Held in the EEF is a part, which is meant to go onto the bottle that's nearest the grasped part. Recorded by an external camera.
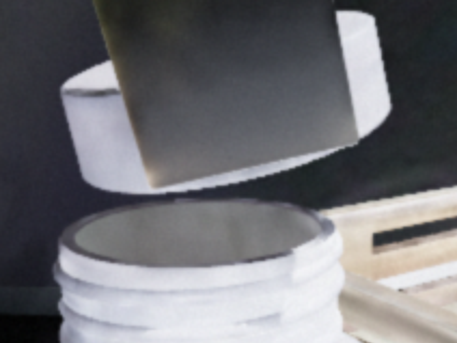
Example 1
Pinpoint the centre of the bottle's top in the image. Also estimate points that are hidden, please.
[198, 226]
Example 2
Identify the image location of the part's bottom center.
[234, 134]
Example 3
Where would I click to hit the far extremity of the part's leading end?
[227, 102]
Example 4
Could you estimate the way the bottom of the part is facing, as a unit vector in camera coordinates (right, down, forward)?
[0.22, 0.93, 0.31]
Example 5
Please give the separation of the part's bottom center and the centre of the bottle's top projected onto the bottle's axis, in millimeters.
11
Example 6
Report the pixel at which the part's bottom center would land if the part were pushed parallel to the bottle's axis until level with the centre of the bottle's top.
[236, 220]
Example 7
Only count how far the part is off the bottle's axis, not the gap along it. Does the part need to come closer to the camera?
Yes.
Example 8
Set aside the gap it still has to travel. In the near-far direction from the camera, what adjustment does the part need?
Move it nearer the camera.
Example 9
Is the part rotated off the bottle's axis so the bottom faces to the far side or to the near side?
far side
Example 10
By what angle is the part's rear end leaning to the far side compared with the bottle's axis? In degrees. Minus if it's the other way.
-6.9
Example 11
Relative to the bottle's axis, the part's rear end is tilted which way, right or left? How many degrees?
11.3° left
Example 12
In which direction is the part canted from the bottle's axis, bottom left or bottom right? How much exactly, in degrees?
11.3° right
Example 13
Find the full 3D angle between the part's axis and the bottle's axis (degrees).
13.2
